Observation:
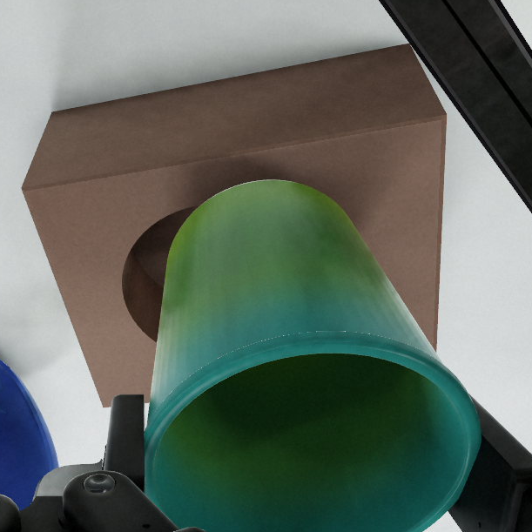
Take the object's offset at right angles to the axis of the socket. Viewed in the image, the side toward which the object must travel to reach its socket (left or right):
Left
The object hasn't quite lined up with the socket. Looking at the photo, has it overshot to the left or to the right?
It has overshot to the right.
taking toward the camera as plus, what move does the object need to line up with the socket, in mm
-16.8 mm
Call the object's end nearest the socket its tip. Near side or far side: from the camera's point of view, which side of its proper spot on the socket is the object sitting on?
Near side
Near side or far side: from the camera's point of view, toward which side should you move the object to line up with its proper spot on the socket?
Far side
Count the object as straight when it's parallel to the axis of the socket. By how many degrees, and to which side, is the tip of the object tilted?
5° to the left
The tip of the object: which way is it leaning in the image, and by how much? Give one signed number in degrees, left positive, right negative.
5°
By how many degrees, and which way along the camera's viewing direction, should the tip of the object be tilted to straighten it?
2° toward the camera
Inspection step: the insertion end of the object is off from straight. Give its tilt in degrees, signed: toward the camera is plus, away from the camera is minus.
-2°
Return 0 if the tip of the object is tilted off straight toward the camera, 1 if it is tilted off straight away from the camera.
1
